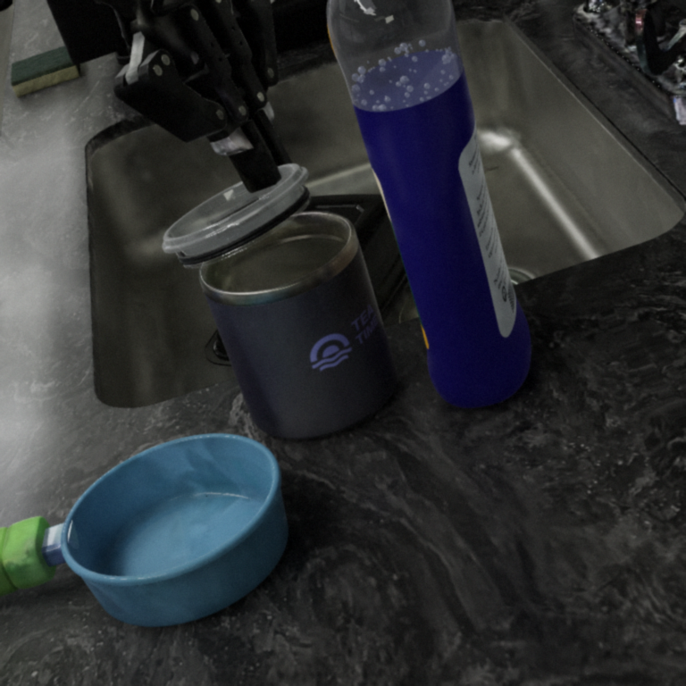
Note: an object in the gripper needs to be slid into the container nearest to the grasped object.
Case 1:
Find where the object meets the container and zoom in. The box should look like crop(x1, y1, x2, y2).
crop(150, 80, 450, 380)
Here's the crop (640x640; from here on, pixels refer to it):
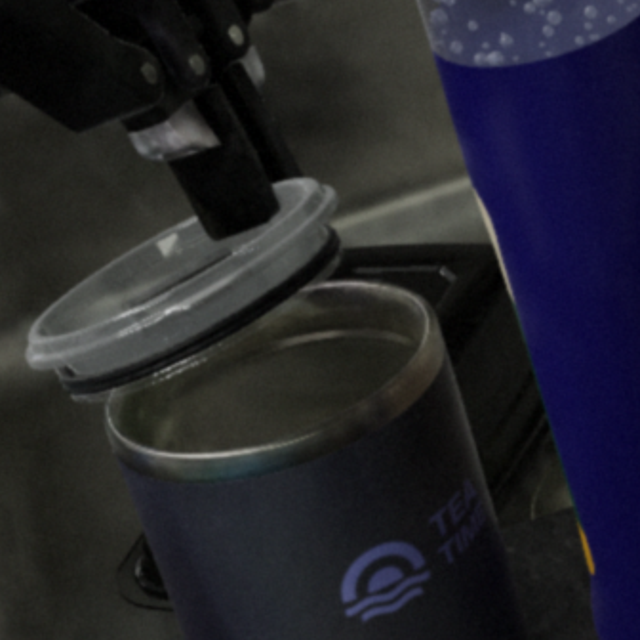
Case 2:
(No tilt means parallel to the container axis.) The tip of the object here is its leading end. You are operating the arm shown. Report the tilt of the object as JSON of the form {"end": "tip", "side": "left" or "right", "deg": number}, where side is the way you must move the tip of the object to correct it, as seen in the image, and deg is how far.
{"end": "tip", "side": "left", "deg": 9.6}
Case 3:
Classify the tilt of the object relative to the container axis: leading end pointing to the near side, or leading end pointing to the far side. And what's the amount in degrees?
12.6 deg to the near side
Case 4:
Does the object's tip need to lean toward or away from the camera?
It needs to lean away from the camera.
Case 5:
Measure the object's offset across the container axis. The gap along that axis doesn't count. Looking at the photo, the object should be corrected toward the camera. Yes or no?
No
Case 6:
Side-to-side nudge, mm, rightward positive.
11.3 mm
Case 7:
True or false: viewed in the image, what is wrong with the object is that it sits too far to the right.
False
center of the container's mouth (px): (268, 364)
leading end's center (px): (207, 324)
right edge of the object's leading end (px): (343, 251)
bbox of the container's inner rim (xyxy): [114, 284, 423, 449]
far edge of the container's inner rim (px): (246, 301)
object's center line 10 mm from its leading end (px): (189, 289)
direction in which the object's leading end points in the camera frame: [0.46, 0.84, 0.29]
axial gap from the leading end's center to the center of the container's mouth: 17.5 mm
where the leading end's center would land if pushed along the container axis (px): (228, 383)
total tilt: 15.8 deg
